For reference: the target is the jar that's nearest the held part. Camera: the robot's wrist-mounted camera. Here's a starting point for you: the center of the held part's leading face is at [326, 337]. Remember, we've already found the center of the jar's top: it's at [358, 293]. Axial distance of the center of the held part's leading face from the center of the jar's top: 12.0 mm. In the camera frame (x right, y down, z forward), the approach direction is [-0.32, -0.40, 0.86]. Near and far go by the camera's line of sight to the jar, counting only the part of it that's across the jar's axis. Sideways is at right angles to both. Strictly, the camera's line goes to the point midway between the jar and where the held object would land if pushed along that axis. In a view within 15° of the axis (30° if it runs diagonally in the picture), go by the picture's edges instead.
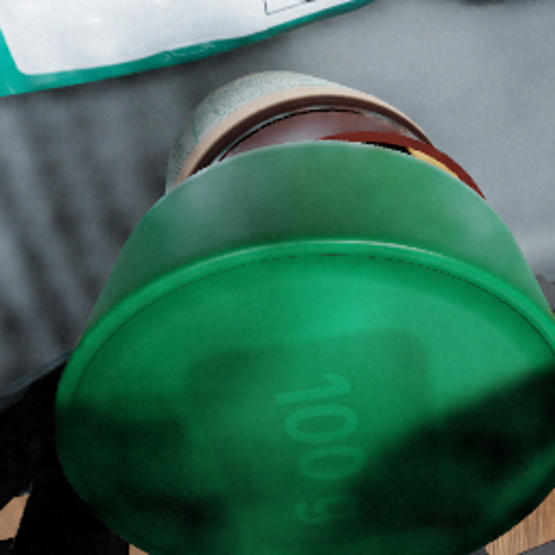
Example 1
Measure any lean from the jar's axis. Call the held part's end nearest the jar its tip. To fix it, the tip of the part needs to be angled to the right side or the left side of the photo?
It needs to be angled to the left side.
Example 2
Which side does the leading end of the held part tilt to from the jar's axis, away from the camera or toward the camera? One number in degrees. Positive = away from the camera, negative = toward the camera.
-2.6
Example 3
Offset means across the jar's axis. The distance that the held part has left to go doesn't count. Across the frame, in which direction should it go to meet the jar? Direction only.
right
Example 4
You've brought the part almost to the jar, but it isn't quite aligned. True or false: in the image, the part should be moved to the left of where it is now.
False
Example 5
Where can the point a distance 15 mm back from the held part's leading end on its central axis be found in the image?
[328, 407]
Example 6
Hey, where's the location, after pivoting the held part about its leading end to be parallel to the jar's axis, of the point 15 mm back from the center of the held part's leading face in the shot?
[354, 390]
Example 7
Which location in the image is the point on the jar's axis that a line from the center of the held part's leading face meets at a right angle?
[379, 324]
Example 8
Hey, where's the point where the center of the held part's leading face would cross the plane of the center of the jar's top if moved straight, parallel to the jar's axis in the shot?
[309, 304]
